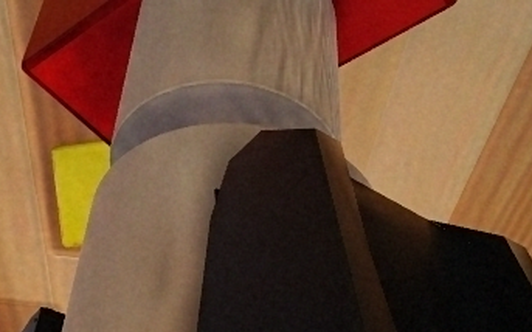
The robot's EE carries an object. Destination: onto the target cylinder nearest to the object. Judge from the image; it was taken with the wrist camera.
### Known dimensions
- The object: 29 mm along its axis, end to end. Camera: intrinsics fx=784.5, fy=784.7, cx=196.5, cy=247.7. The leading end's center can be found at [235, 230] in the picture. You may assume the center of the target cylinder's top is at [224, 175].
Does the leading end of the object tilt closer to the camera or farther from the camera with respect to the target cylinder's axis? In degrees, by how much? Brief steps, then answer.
If it were straight, the object would be seen about 50° from end-on
It's seen about 49° from end-on
Its rear end leans 50 - 49 = 1° closer to the camera, so its leading end points farther from the camera
So: Farther, 1°

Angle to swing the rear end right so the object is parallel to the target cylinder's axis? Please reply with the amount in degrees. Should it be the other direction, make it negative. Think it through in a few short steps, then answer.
Leading end at [235, 230]
10 mm back along its center line: [229, 314]
If it were straight, that would be at [230, 315]
The difference has a component of 1.0 px left
At about 11.16 px/mm, that's 1.0 / 11.16 = 0.1 mm
Its rear end leans asin(0.1 / 10) = 1° that way, so its leading end points right
So: 1

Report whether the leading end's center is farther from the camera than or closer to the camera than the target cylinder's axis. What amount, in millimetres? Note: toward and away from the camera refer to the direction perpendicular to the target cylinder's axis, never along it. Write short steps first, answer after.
Leading end at [235, 230], target cylinder at [224, 175]
Gap along the axis ≈ 16.7 mm
Pushed straight on, it lands at [243, 114]
Its miss has a component of 61.9 px closer to the camera
Scale that way ≈ 6.27 px/mm
Offset = 61.9 / 6.27 = 9.9 mm
So: Closer, 9.9 mm
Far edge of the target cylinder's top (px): [220, 249]
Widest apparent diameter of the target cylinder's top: 234 px
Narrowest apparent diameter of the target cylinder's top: 164 px
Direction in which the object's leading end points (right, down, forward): [0.09, -0.77, 0.64]
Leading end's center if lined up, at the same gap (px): [215, 287]
